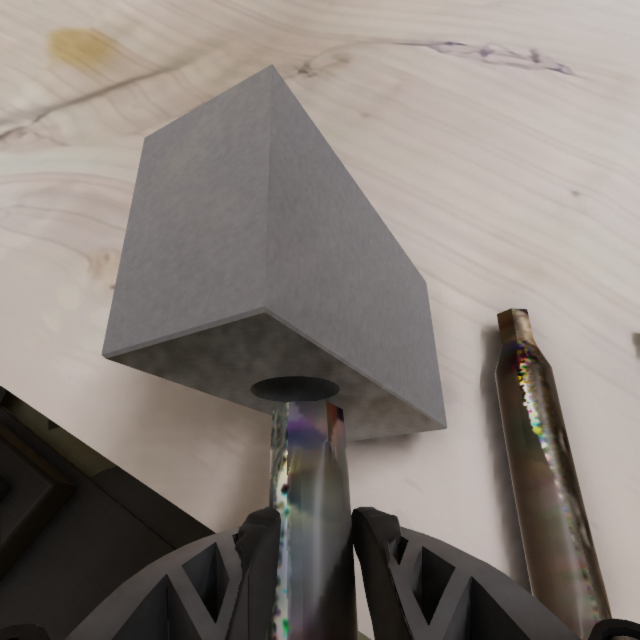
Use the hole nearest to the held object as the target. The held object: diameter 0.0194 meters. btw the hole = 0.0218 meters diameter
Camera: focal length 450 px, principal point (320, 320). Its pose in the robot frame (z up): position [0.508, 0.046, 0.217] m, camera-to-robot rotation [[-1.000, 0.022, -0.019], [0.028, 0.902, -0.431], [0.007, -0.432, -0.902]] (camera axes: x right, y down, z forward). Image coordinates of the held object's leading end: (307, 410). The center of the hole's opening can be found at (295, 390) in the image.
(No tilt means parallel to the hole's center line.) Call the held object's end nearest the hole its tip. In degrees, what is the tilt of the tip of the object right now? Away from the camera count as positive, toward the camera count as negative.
+2°

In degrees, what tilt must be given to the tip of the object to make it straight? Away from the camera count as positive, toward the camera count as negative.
-2°

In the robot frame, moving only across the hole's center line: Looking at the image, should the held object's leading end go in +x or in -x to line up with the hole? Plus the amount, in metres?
0.003 m +x

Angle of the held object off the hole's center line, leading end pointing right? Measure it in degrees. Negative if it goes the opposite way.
-1

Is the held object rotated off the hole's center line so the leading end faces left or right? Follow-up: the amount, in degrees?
1° left

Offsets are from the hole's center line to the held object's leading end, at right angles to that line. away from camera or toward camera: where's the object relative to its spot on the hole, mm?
away from camera, 9 mm

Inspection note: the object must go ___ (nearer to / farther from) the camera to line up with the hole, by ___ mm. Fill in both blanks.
Nearer to, 9 mm

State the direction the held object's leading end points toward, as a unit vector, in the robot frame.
[0.01, -1.00, -0.03]

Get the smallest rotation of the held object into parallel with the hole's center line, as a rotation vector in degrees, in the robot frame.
[-2, 0, -1]

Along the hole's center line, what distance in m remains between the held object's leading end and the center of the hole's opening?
0.003 m

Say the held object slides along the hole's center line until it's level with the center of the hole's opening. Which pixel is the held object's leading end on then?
(307, 400)

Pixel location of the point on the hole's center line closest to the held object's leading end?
(295, 400)
